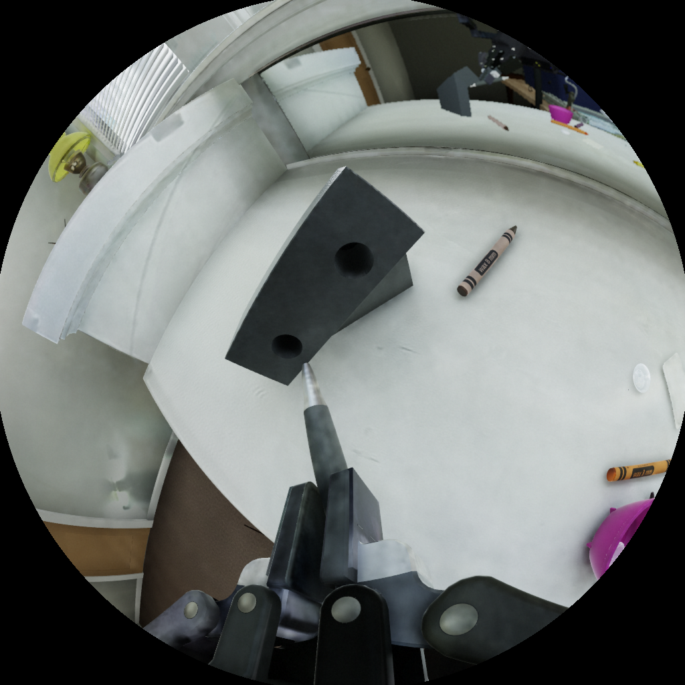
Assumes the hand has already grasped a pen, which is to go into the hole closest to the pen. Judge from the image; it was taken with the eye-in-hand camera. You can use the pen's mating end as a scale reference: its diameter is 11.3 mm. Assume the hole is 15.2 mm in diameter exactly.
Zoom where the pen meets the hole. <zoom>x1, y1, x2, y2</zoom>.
<zoom>240, 310, 370, 440</zoom>
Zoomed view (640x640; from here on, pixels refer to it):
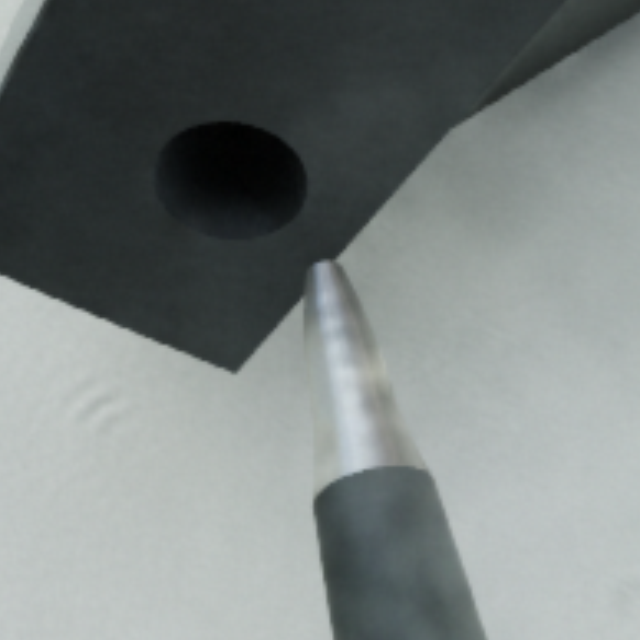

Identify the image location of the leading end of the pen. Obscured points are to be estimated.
(324, 270)

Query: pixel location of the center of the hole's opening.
(230, 183)

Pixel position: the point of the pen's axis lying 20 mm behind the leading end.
(365, 458)

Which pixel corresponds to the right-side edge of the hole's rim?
(308, 190)

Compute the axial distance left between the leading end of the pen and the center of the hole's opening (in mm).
9.8

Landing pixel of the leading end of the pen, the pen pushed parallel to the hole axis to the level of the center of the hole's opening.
(327, 199)

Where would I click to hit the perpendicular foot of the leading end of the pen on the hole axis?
(220, 254)

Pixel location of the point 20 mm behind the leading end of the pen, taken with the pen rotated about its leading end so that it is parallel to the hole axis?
(319, 446)

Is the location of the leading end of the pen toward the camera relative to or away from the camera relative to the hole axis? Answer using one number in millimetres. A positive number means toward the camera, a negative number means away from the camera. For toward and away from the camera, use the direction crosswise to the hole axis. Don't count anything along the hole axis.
-1.0

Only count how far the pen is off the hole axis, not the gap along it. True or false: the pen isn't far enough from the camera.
False

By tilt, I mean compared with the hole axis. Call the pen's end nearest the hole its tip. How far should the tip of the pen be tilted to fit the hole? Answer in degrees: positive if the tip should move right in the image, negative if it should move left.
+11°

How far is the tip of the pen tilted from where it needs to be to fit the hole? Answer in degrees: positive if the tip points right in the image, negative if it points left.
-11°
